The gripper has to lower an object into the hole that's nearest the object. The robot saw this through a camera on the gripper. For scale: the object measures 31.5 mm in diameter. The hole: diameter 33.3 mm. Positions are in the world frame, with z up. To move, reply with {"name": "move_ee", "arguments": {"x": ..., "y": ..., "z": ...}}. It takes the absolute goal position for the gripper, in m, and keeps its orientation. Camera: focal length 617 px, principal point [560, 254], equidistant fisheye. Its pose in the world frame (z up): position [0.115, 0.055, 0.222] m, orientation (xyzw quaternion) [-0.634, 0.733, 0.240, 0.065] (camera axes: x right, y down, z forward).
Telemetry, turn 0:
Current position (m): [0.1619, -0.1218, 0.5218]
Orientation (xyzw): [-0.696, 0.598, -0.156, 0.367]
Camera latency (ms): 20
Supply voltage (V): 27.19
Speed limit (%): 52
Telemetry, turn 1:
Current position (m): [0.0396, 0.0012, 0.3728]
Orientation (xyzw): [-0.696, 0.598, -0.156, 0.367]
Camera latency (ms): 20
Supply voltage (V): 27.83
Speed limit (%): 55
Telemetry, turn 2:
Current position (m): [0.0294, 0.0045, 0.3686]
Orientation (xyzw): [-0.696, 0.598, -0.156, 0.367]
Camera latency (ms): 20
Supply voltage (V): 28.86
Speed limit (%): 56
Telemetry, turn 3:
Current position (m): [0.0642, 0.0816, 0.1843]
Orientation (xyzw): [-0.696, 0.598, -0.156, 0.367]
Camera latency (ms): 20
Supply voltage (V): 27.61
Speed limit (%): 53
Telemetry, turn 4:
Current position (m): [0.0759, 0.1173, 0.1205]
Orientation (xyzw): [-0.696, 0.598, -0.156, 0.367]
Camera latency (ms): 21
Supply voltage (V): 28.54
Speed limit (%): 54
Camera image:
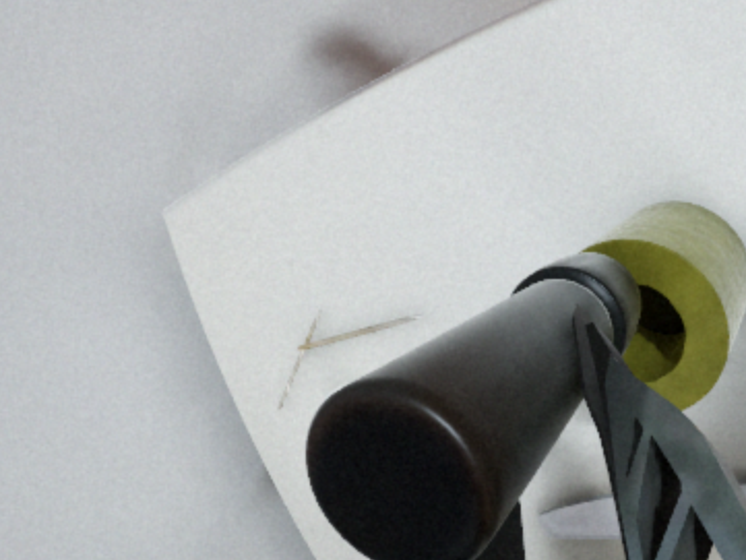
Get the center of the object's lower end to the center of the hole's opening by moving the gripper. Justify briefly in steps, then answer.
Now at [0.0759, 0.1173, 0.1205]
Move by [-0.0122, -0.0095, -0.0049]
x: 0.0759 - 0.0122 = 0.0637
y: 0.1173 - 0.0095 = 0.1078
z: 0.1205 - 0.0049 = 0.1156
Final answer: {"name": "move_ee", "arguments": {"x": 0.0637, "y": 0.1078, "z": 0.1156}}
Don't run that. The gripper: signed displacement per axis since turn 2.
[0.0465, 0.1128, -0.2481]
